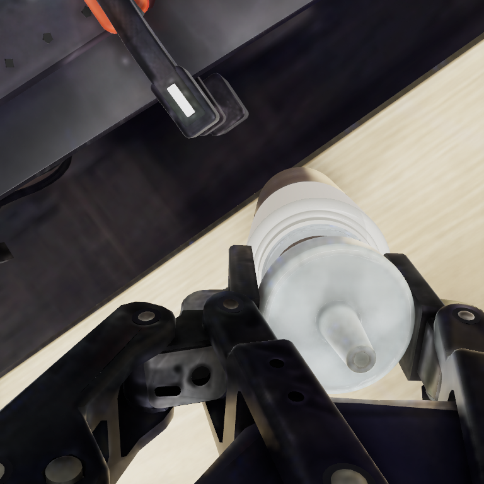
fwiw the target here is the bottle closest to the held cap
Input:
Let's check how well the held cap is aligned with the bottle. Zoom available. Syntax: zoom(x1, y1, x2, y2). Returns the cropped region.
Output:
zoom(220, 200, 440, 420)
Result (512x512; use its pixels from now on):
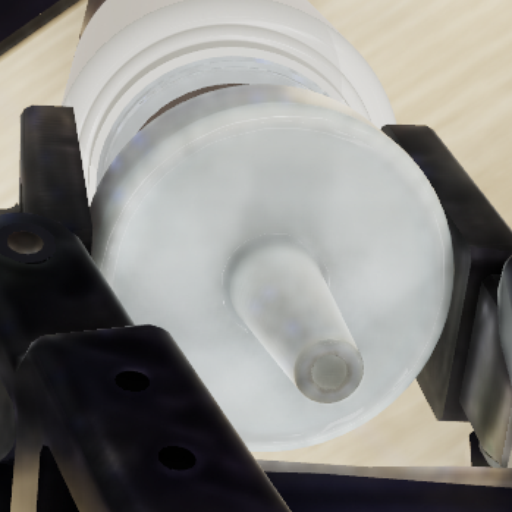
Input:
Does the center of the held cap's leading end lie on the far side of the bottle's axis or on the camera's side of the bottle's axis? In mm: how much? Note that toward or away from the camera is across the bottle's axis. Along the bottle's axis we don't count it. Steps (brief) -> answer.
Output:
Leading end at [254, 253], bottle at [233, 198]
Gap along the axis ≈ 18.2 mm
Pushed straight on, it lands at [241, 207]
Its miss has a component of 10.9 px away from the camera
Scale that way ≈ 7.46 px/mm
Offset = 10.9 / 7.46 = 1.5 mm
Final answer: Far side, 1.5 mm
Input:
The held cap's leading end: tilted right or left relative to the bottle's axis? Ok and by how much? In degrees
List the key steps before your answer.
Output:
Leading end at [254, 253]
30 mm back along its center line: [320, 355]
If it were straight, that would be at [284, 360]
The difference has a component of 35.8 px right
At about 10.96 px/mm, that's 35.8 / 10.96 = 3.3 mm
Its tail end leans asin(3.3 / 30) = 6° that way, so its leading end points left
Final answer: Left, 6°
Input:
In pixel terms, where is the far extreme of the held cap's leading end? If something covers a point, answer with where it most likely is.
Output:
[296, 408]
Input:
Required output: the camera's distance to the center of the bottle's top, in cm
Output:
16.7 cm
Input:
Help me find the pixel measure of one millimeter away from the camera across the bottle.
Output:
7.5
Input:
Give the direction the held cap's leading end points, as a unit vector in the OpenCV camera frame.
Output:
[-0.05, -0.19, 0.98]
